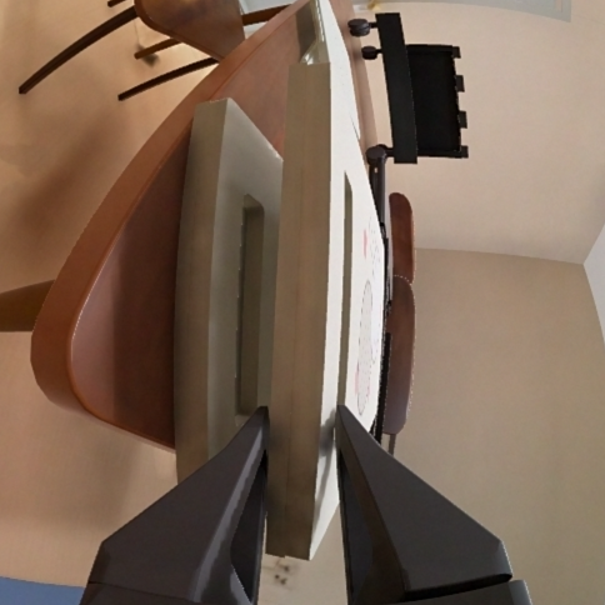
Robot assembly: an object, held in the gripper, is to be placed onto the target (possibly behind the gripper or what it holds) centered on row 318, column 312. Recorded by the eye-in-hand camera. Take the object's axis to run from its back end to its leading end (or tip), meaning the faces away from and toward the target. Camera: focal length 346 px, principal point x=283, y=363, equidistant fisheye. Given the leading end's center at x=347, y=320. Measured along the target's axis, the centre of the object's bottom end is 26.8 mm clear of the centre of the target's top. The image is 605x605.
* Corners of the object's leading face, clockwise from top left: x=289, y=65, x=369, y=249, x=361, y=411, x=265, y=553
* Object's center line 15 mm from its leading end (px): x=369, y=321
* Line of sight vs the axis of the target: 75.1°
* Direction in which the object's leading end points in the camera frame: [-0.94, -0.07, 0.33]
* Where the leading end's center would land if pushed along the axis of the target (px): x=309, y=318
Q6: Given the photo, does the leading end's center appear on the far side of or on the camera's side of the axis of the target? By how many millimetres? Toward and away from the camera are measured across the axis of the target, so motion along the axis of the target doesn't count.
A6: Unclear from this view: somewhere between 16.0 mm to the camera's side and 1.0 mm to the camera's side. A closer look or another angle would help.
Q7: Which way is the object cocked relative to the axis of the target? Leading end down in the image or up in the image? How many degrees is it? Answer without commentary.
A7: 0.0°
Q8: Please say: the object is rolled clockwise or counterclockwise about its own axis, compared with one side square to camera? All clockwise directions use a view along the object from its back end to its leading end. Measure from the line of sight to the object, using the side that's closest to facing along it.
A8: Clockwise
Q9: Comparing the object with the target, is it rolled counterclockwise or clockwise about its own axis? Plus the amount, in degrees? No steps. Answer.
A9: Clockwise, 1.8°
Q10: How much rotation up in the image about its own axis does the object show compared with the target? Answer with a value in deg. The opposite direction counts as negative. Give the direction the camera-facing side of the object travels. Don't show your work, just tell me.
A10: 1.8
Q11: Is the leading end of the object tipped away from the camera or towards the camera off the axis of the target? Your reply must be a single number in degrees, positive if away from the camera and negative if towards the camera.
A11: -0.2
